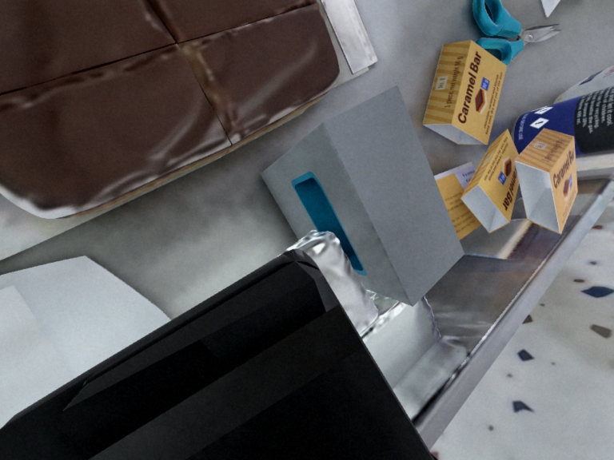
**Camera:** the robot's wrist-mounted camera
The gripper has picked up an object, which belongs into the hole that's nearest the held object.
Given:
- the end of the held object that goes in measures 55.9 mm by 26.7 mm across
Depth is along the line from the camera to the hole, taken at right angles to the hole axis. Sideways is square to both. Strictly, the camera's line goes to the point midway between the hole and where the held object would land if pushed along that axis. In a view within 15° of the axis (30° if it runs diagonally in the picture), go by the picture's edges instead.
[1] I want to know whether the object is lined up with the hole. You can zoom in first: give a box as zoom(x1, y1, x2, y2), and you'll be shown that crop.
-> zoom(180, 100, 500, 420)
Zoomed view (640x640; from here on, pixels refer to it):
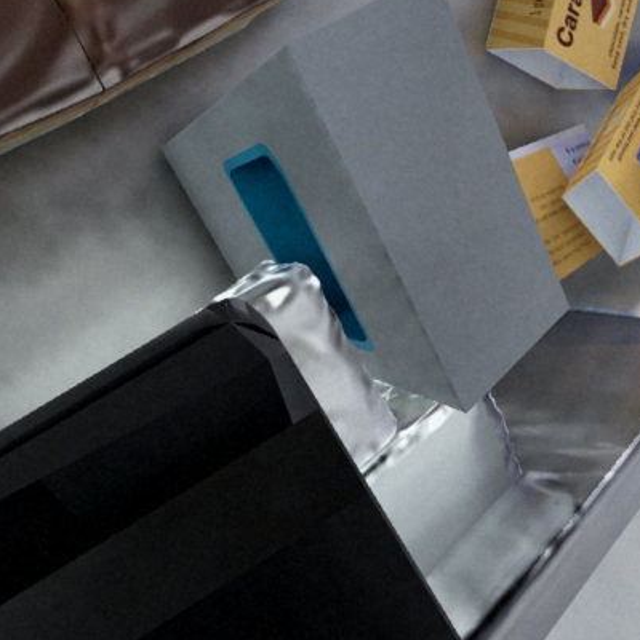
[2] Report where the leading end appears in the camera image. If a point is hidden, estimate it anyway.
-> x=337, y=339
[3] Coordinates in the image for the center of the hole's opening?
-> x=295, y=253
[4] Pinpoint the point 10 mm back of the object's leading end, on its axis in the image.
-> x=310, y=360
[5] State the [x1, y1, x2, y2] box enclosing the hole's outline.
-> [226, 152, 371, 345]
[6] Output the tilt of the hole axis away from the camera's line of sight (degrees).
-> 65
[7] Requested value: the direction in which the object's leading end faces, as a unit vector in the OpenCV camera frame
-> [0.78, -0.55, 0.31]
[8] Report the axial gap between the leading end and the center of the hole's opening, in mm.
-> 5
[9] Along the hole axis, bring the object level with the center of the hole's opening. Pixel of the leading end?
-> x=349, y=328
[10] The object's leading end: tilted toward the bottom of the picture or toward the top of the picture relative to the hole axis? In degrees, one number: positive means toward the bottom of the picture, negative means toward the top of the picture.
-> 0
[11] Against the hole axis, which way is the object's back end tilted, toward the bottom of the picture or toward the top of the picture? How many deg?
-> 0 deg
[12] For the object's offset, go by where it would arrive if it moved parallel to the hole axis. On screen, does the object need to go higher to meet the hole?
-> Yes
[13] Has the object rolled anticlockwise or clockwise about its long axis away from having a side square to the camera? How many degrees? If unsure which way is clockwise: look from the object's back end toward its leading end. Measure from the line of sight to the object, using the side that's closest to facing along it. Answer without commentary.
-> 30 deg clockwise
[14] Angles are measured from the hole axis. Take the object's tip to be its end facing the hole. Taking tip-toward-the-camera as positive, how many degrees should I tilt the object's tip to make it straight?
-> -2 degrees
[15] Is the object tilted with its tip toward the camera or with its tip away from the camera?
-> It's tilted 2° with its tip toward the camera.
